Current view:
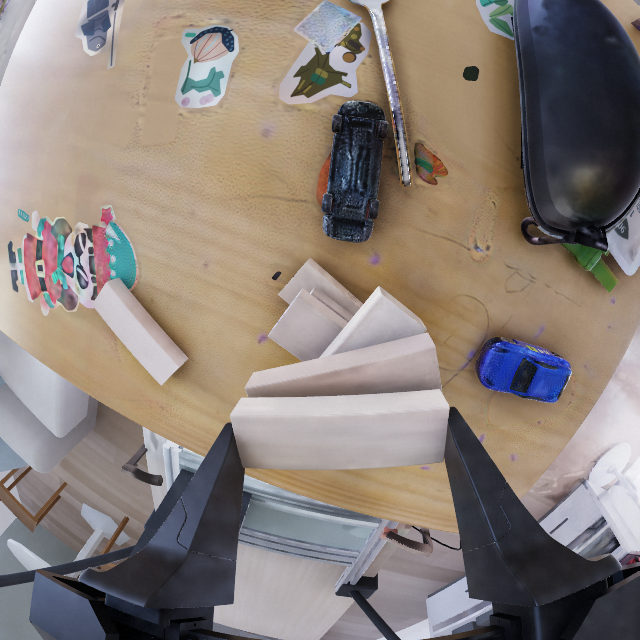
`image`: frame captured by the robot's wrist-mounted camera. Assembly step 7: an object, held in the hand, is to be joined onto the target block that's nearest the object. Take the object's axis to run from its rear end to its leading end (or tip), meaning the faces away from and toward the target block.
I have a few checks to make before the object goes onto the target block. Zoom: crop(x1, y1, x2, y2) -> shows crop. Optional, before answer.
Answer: crop(190, 250, 510, 570)
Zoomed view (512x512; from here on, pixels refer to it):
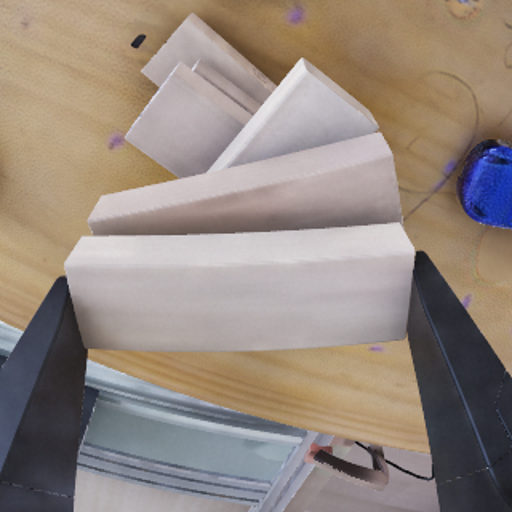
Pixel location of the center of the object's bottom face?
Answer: (241, 276)
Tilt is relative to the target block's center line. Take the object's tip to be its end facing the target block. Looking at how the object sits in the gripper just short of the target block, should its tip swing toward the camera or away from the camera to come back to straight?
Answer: Its tip should swing 4.5° toward the camera.
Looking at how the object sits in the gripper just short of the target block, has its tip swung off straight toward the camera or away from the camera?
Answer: Its tip has swung 4.5° away from the camera.
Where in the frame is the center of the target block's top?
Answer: (245, 234)
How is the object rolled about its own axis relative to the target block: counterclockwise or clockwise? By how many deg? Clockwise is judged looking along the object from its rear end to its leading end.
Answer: Clockwise, 11.3°
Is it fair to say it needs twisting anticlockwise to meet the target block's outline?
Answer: Yes
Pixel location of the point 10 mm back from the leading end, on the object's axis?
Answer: (240, 299)
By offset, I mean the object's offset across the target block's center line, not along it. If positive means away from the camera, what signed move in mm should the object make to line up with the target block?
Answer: -8.9 mm
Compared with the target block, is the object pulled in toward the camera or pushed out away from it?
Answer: Pushed out
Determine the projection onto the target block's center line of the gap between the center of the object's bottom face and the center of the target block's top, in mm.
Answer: 5.1 mm
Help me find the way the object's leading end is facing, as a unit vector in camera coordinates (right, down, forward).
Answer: [0.08, -0.24, 0.97]
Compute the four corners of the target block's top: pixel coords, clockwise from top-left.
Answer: (84, 219), (393, 151), (406, 241), (119, 298)
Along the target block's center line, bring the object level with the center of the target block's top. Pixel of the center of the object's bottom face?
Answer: (242, 264)
